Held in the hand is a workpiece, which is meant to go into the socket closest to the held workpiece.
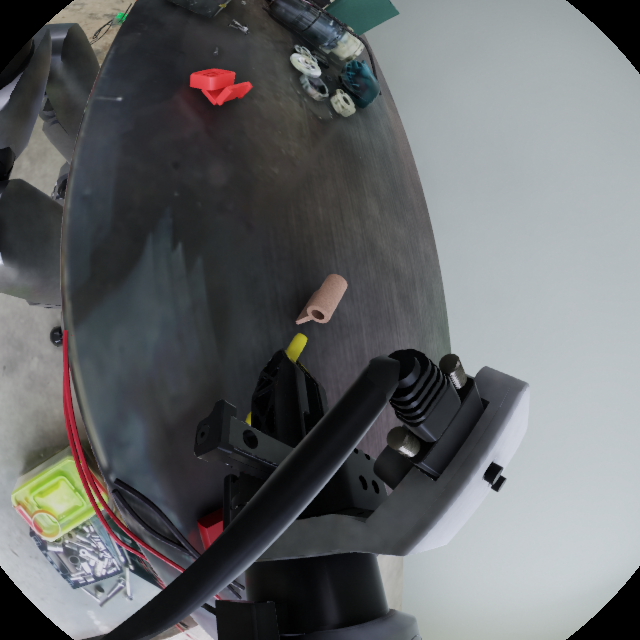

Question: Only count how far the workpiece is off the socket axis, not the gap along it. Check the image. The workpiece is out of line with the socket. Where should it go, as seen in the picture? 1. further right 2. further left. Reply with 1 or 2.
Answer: 1
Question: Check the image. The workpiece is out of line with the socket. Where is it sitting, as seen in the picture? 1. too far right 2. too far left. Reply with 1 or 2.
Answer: 2
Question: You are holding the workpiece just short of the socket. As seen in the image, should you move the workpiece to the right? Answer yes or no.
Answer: Yes
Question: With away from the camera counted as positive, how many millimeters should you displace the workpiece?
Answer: 2.6 mm
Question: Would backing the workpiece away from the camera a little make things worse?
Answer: No
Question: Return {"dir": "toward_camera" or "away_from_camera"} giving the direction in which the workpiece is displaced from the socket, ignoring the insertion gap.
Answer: {"dir": "toward_camera"}
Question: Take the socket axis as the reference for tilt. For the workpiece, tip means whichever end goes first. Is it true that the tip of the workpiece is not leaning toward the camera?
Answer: No
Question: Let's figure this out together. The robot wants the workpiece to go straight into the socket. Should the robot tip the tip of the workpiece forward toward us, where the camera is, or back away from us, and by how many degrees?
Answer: Back away from us, 11 degrees.
